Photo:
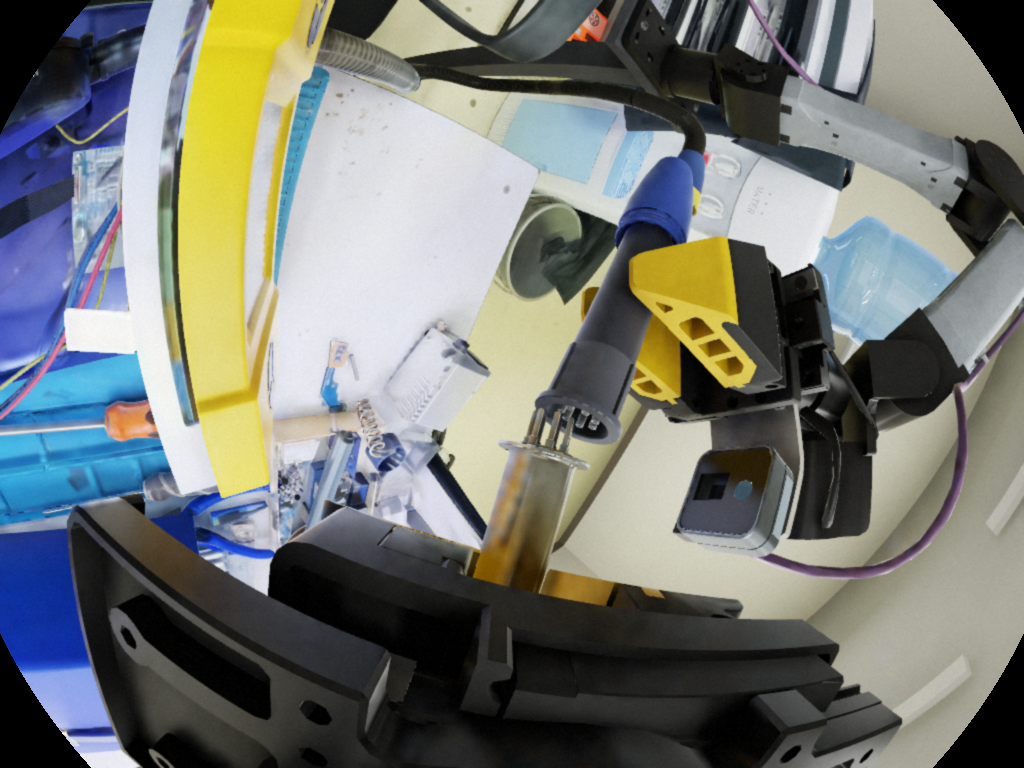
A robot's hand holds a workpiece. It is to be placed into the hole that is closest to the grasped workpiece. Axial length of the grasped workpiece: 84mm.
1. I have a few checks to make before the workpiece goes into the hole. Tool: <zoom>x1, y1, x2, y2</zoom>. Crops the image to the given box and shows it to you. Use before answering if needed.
<zoom>420, 320, 650, 550</zoom>
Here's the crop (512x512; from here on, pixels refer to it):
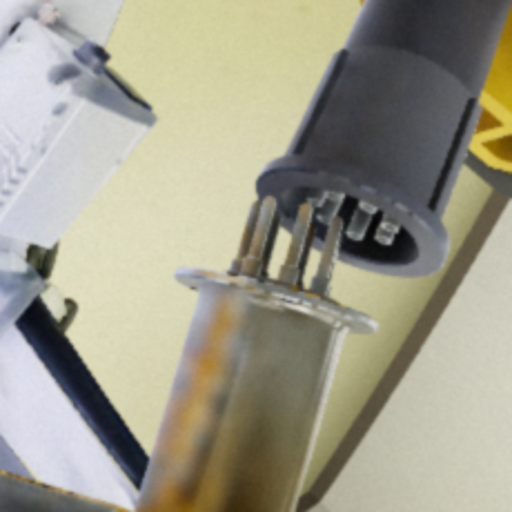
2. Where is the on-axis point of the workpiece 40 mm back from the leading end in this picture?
(221, 489)
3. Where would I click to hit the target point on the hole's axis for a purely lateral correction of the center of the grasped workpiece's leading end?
(341, 241)
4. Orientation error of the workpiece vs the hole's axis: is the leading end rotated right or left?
Left
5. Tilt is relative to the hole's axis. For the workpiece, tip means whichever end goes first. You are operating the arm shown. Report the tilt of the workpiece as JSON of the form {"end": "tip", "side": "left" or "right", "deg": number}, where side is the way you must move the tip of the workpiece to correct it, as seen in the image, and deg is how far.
{"end": "tip", "side": "right", "deg": 10}
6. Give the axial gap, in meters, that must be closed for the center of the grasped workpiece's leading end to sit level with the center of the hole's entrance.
0.002 m
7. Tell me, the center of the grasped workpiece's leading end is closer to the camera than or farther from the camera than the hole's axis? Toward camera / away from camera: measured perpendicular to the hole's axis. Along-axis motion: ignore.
Closer
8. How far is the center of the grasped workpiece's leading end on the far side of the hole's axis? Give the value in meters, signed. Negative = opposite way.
-0.004
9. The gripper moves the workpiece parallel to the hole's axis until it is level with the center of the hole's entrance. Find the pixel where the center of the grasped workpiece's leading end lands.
(307, 197)
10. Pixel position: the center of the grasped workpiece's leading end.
(300, 211)
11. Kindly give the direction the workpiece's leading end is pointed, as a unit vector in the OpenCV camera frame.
[0.28, -0.93, 0.25]
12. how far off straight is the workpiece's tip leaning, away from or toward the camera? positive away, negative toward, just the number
-9°
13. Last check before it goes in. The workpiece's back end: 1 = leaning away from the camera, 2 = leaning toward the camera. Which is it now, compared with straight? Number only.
1
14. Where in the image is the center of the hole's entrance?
(348, 227)
